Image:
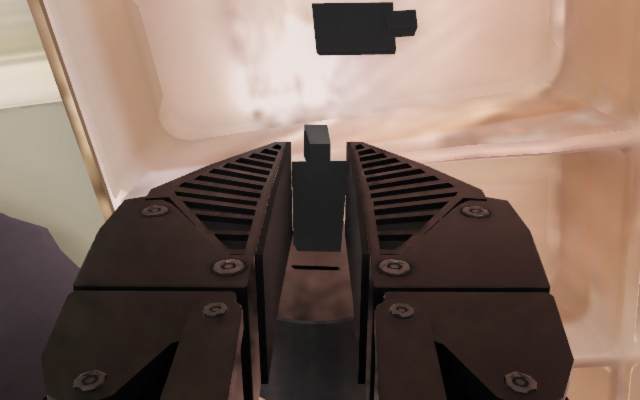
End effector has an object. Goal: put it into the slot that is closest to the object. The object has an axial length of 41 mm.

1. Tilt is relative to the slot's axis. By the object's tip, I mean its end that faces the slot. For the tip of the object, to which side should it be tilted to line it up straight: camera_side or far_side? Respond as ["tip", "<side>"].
["tip", "camera_side"]
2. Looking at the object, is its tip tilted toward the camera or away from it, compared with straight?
away
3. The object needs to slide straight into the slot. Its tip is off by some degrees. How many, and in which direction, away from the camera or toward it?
13 degrees, away from the camera.
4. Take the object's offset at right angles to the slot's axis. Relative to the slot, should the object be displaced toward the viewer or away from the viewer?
Away from the viewer
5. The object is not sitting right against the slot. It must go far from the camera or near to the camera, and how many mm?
Far from the camera, by 1.6 mm.
